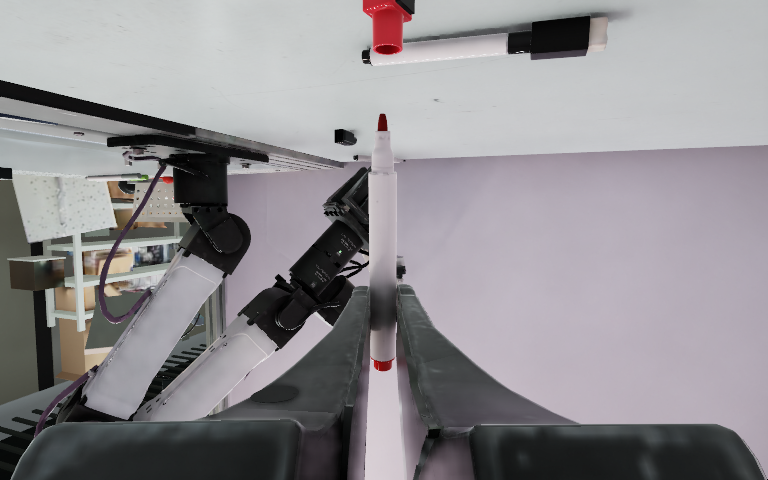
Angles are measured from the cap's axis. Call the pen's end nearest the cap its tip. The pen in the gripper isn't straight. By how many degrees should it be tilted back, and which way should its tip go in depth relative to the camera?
12°, tip away from the camera

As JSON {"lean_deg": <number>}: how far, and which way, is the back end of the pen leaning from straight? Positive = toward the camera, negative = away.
{"lean_deg": -12}

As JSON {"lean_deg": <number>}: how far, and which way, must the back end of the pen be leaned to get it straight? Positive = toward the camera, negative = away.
{"lean_deg": 12}

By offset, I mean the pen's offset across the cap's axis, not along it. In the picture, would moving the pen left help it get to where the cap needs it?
No
